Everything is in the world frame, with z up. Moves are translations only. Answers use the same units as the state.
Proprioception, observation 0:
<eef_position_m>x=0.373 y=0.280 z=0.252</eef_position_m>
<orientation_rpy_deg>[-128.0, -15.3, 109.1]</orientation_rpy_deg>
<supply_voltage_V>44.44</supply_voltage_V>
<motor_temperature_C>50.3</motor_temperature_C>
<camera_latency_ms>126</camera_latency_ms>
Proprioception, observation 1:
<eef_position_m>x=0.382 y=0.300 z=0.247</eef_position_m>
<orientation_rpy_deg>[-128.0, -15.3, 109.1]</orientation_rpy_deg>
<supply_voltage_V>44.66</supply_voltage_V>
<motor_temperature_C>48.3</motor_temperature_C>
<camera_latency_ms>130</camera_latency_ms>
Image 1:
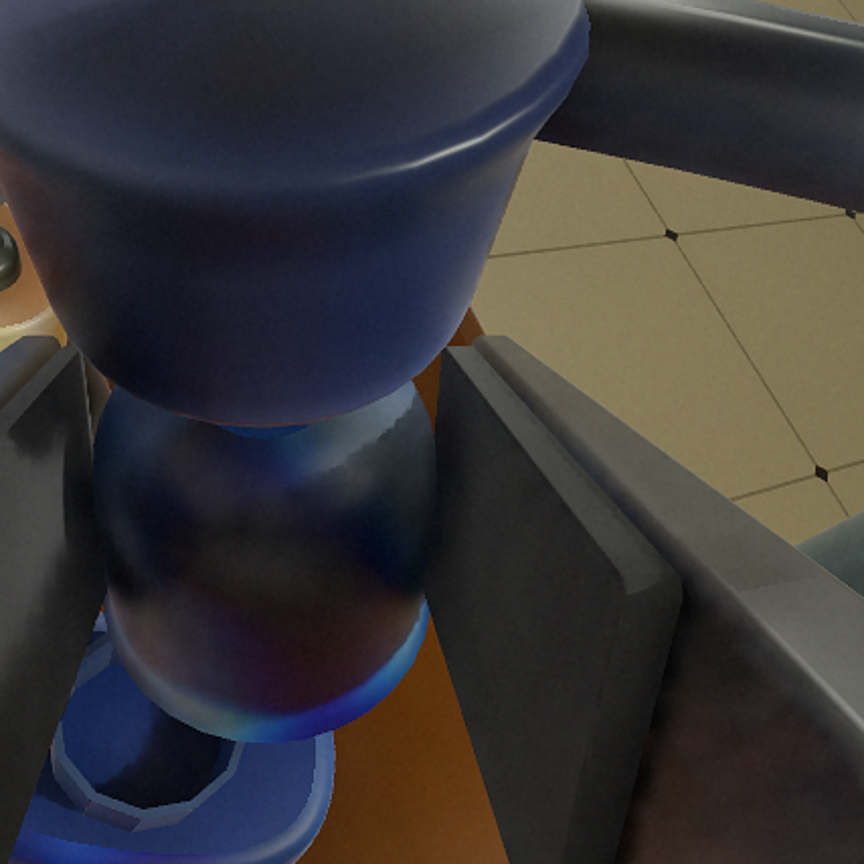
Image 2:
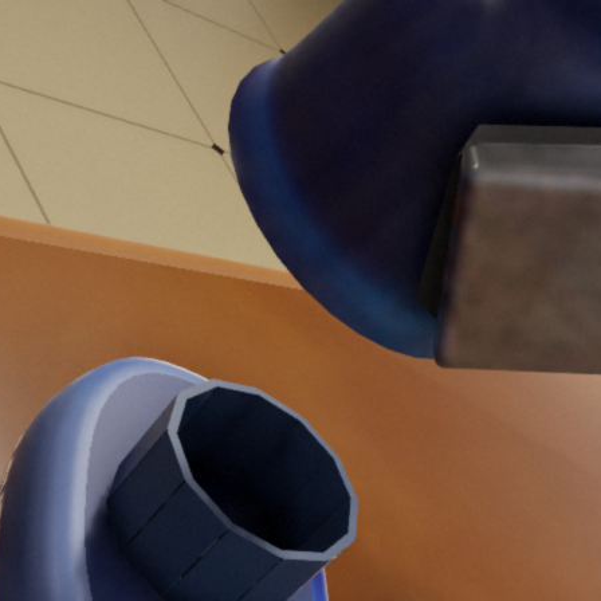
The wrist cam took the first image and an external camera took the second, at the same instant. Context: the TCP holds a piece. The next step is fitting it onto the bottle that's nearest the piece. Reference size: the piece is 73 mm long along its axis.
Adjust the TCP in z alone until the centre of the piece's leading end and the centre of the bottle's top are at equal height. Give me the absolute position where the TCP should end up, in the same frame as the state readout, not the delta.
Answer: x=0.382 y=0.300 z=0.209

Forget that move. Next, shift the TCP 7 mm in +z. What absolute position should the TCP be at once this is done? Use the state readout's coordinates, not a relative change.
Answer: x=0.382 y=0.300 z=0.254

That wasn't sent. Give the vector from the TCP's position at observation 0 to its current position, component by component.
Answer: x=0.009 y=0.020 z=-0.005

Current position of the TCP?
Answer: x=0.382 y=0.300 z=0.247
